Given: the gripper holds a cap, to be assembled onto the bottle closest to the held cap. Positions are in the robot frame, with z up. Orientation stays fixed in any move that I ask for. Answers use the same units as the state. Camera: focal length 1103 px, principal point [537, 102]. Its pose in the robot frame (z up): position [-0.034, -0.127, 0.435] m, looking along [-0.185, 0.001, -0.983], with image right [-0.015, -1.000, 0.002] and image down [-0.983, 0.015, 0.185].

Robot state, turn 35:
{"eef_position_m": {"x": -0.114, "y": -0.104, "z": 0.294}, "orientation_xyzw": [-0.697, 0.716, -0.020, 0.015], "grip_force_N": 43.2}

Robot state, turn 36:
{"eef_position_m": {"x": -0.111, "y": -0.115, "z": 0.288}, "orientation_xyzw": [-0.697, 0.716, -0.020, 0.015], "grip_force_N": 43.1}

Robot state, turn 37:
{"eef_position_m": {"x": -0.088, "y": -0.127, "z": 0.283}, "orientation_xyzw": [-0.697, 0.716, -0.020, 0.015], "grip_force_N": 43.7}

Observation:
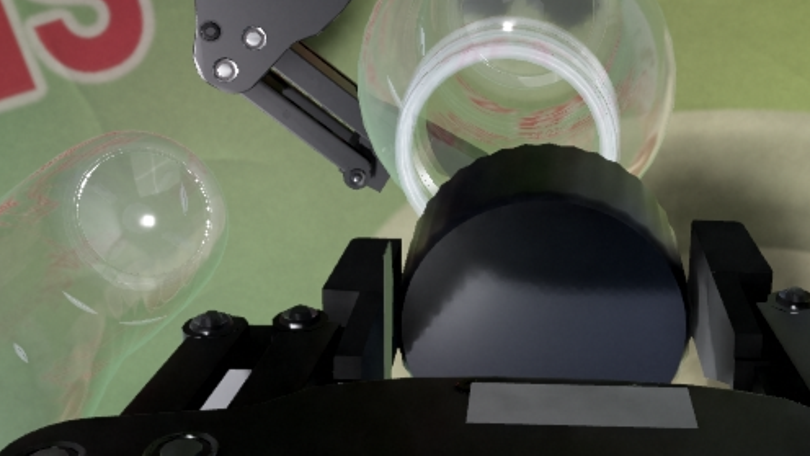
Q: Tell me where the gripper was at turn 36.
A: {"x": -0.111, "y": -0.115, "z": 0.288}
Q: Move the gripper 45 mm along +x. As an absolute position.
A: {"x": -0.043, "y": -0.127, "z": 0.283}
